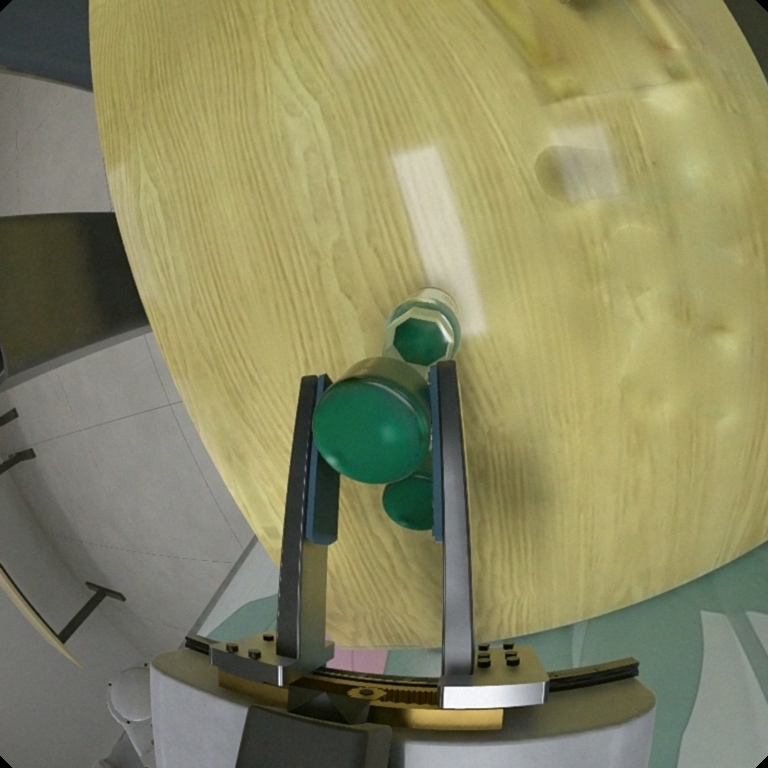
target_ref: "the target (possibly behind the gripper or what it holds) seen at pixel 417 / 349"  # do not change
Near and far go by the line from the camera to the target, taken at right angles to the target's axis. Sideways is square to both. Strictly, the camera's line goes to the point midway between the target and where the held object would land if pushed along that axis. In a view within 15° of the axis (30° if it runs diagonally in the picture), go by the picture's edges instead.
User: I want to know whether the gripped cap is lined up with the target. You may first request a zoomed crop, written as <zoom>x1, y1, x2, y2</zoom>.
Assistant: <zoom>270, 240, 480, 450</zoom>
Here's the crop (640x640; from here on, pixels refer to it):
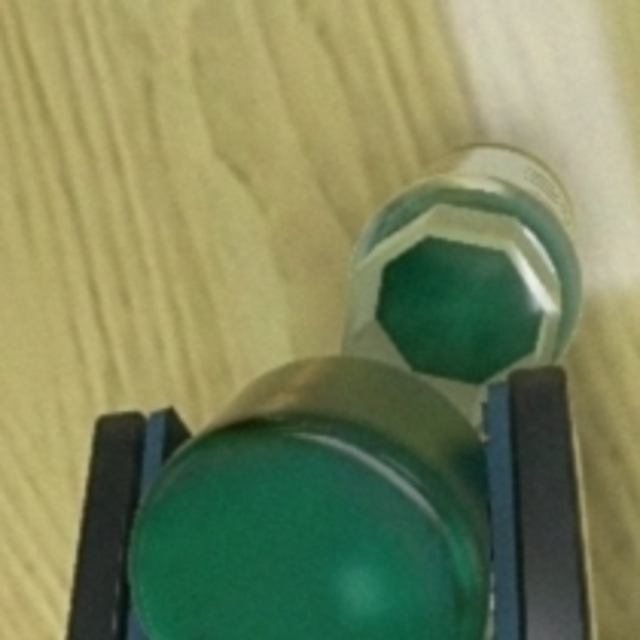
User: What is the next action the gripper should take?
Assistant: Move the gripped cap 3 mm right and 16 mm to the near side. Then slide it straight on.
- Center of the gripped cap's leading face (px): (345, 503)
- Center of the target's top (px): (449, 333)
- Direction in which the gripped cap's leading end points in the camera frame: [0.18, -0.33, 0.93]
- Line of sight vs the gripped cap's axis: 25°
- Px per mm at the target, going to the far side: 7.6
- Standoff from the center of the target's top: 25 mm
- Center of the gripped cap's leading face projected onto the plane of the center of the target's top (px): (379, 429)
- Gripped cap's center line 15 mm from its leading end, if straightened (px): (318, 561)
